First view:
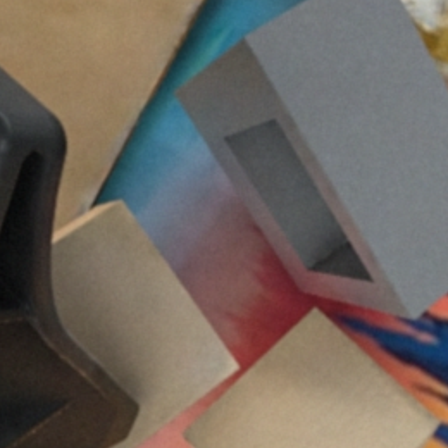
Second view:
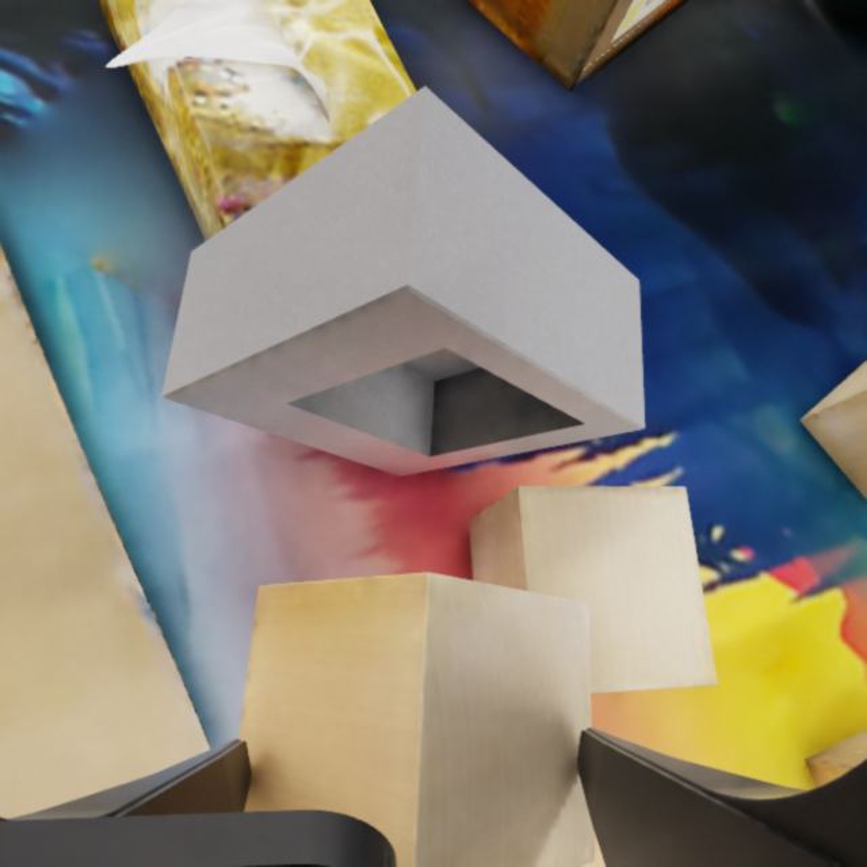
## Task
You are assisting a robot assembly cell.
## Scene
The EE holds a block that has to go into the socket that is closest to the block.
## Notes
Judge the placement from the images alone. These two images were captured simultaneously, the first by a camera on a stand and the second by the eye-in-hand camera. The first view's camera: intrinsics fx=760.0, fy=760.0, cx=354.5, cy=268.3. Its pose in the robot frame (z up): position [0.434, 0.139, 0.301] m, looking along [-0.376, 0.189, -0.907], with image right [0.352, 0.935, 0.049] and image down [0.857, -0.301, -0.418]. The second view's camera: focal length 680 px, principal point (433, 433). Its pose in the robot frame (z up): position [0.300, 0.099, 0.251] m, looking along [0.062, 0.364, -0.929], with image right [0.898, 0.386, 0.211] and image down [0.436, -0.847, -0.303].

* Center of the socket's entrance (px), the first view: (293, 204)
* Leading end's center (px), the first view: (163, 280)
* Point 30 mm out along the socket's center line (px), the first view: (221, 254)
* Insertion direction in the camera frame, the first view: [0.76, -0.57, 0.30]
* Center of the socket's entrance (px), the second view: (435, 413)
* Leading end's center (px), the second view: (423, 594)
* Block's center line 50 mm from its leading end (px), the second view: (411, 819)
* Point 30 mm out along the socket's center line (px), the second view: (428, 517)
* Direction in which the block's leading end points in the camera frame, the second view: [0.05, -0.94, 0.33]
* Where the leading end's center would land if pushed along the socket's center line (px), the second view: (436, 405)
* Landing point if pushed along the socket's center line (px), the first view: (290, 193)
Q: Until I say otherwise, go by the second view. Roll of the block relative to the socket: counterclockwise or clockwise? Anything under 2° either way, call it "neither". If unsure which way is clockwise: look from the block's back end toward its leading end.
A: neither
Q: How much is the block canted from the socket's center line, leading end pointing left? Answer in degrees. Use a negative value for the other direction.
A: 1
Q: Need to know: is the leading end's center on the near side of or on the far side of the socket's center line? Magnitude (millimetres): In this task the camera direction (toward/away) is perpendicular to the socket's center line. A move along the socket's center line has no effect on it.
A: Near side, 6.2 mm
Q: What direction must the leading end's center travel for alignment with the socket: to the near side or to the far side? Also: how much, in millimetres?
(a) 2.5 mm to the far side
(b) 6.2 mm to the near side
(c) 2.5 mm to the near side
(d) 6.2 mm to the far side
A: d
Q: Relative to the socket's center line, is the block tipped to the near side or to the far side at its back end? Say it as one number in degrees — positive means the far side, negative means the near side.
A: 0
